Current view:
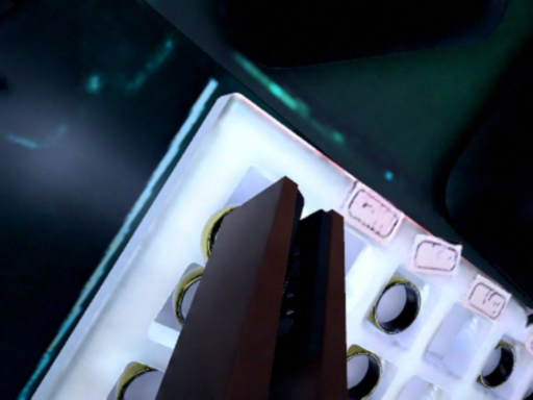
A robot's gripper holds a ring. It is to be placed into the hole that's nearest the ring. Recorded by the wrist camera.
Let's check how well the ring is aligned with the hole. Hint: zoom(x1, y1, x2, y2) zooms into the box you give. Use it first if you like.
zoom(80, 90, 390, 400)
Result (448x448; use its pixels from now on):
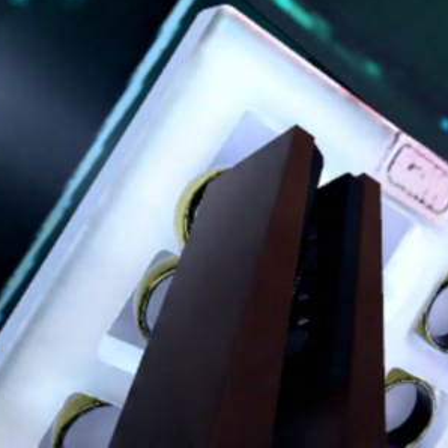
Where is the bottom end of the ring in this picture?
(224, 219)
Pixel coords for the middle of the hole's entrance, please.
(264, 189)
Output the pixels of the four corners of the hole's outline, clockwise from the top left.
(247, 105), (340, 166), (279, 266), (181, 213)
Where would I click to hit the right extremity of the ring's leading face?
(273, 213)
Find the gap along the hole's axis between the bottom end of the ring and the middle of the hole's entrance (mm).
4 mm
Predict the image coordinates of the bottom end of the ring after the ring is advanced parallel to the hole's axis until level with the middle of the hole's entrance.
(220, 214)
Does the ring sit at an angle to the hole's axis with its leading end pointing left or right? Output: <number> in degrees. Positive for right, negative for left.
-8
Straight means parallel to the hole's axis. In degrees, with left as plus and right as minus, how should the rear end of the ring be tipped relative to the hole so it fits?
+8°
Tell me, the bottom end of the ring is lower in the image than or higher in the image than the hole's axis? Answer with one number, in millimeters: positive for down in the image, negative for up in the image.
5
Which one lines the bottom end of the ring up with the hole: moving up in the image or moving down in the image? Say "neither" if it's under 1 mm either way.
up
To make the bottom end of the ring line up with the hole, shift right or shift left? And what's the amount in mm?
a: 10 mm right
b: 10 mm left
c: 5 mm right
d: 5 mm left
a
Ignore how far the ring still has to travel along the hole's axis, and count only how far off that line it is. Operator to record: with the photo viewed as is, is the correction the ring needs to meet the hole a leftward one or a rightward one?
Rightward
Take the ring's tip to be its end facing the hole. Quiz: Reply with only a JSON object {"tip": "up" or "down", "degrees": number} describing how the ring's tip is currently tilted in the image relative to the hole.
{"tip": "down", "degrees": 6}
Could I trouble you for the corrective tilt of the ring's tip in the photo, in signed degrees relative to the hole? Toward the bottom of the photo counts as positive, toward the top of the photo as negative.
-6°
